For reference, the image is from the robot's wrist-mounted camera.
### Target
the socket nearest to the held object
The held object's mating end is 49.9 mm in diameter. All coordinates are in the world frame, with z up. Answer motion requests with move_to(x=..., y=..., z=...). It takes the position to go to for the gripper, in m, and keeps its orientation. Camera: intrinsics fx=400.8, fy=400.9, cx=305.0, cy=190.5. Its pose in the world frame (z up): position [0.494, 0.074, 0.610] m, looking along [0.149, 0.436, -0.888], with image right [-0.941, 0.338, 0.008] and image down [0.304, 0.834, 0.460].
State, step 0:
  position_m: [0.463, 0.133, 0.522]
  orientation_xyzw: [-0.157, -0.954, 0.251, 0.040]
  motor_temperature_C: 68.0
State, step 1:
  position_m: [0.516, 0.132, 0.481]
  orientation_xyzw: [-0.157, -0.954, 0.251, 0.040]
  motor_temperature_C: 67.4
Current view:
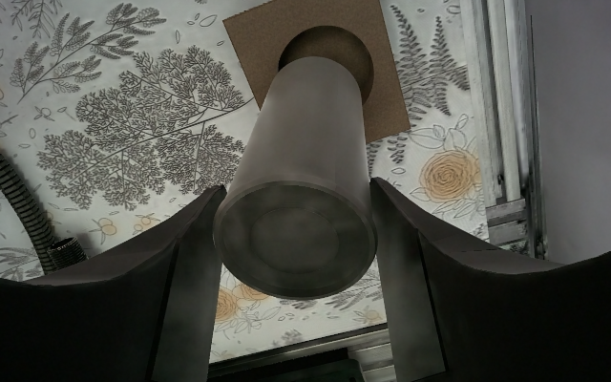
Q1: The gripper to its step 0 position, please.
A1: move_to(x=0.463, y=0.133, z=0.522)
